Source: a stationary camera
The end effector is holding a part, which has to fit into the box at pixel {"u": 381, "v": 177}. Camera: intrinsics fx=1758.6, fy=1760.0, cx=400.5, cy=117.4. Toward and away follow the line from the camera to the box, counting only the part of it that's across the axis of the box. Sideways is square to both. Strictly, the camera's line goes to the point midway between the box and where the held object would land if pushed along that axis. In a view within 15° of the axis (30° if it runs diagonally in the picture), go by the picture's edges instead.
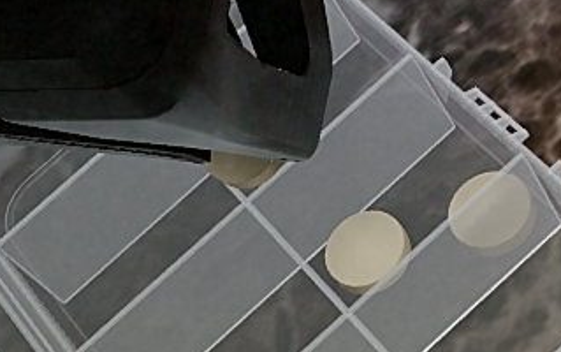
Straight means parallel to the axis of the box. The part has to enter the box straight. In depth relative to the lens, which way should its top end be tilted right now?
Away from the lens
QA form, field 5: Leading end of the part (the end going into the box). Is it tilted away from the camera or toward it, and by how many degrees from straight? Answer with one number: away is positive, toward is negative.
11°
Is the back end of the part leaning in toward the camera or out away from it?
toward
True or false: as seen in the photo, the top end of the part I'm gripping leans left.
True
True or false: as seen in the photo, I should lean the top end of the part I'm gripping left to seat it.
False
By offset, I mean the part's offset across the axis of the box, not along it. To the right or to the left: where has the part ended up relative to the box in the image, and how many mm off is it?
To the left, 11.3 mm
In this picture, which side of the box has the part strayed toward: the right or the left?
It has strayed toward the left.
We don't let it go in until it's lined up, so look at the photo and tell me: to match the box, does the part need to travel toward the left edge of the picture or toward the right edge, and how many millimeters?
Toward the right edge, 11.3 mm
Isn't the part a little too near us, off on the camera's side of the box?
No
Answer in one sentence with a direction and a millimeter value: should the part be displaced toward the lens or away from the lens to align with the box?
It should be displaced 14.3 mm toward the lens.
